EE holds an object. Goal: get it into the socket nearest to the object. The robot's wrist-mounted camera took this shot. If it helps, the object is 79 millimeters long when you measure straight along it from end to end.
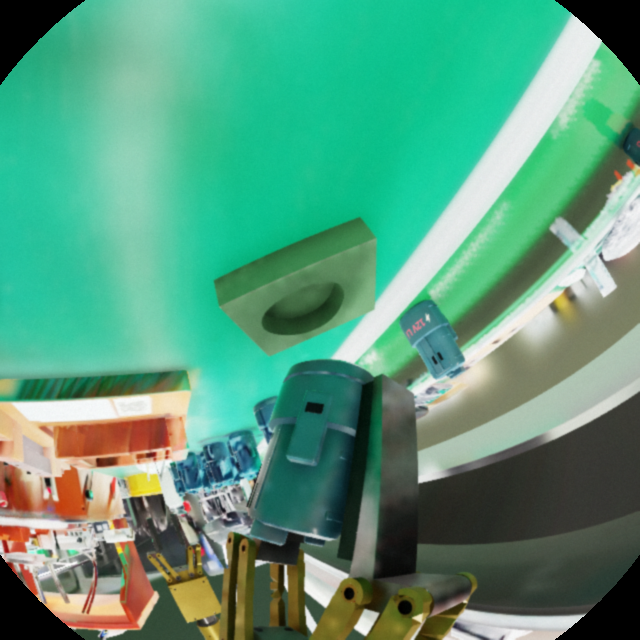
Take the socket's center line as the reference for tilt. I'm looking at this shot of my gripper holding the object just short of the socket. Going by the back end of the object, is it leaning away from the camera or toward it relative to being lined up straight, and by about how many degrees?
Toward the camera, 24°
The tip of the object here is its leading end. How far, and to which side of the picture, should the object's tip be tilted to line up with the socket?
31° to the left
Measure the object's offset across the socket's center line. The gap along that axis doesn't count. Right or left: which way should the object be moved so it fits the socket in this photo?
right
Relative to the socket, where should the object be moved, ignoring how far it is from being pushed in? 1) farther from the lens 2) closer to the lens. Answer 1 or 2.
2
